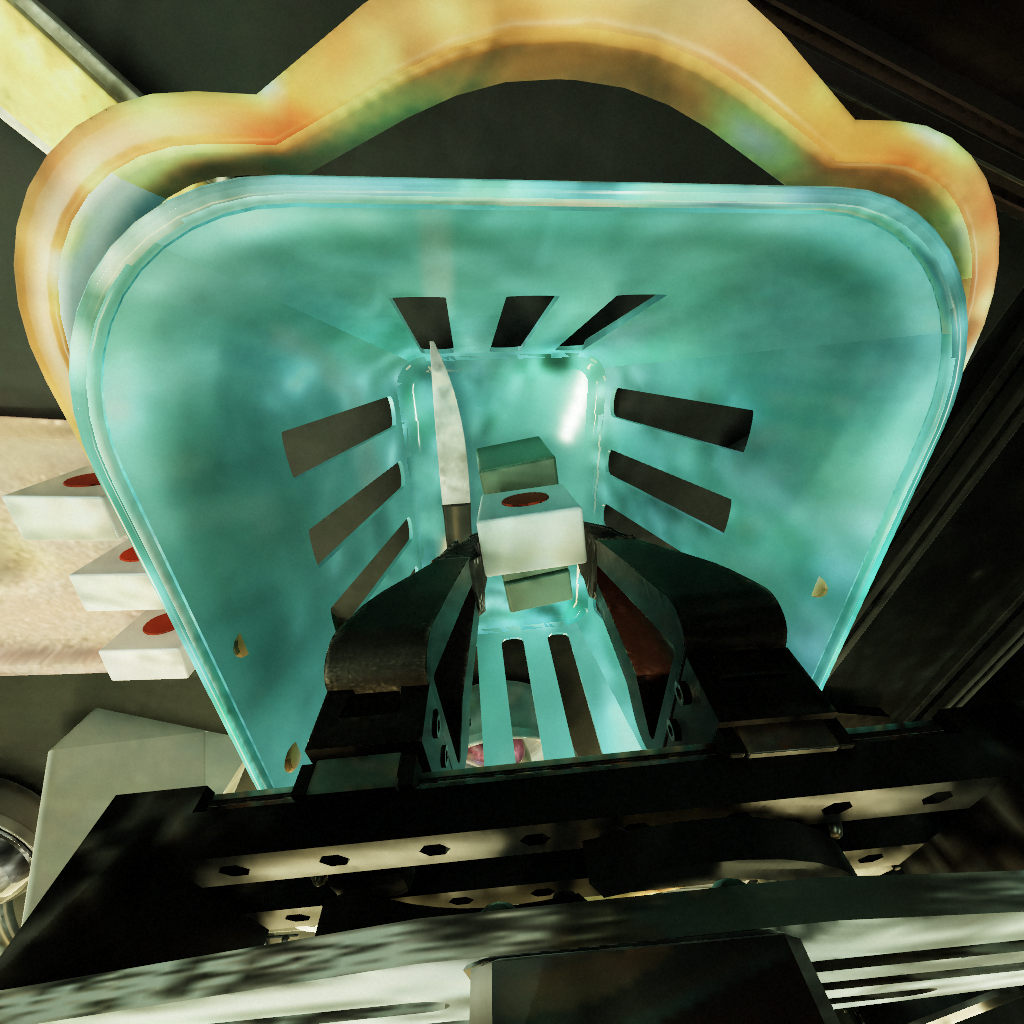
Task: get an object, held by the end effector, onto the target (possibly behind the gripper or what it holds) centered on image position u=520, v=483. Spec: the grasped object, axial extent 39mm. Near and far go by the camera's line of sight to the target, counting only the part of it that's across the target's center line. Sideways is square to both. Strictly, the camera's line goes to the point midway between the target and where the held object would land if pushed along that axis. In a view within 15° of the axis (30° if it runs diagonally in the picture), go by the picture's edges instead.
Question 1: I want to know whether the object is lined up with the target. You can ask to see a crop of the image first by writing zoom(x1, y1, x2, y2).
zoom(430, 410, 610, 590)
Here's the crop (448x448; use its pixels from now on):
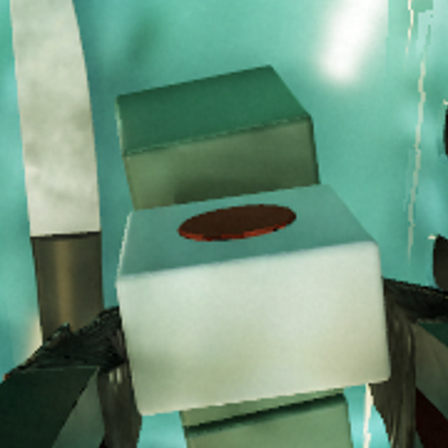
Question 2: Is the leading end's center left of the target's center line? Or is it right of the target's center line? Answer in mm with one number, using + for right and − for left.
-3
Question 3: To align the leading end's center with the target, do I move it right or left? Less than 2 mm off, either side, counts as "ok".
Right
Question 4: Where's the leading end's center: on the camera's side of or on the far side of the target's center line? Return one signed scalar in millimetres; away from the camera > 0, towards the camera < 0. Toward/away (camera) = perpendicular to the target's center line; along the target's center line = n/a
6
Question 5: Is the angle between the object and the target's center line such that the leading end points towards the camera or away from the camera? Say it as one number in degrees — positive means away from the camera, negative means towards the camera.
10.6
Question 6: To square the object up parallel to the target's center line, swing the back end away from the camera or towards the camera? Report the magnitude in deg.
10.6° away
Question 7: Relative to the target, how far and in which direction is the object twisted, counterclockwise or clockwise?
It's twisted 2.7° clockwise.
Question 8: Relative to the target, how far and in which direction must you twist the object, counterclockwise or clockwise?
Twist it 2.7° counterclockwise.
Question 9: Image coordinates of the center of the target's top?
[226, 183]
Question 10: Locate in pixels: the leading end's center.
[236, 252]
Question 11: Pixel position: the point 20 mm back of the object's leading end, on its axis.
[245, 288]
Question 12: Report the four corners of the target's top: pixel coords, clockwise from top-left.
[120, 153], [313, 113], [325, 211], [142, 250]
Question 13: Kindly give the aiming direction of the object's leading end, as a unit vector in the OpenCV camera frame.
[-0.03, -0.27, 0.96]
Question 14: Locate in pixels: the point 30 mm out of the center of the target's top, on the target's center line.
[254, 250]
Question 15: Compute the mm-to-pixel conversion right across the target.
5.4
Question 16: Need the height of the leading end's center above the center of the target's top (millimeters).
17
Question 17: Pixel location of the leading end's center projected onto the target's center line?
[240, 217]
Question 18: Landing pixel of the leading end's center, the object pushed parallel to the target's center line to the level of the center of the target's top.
[223, 216]
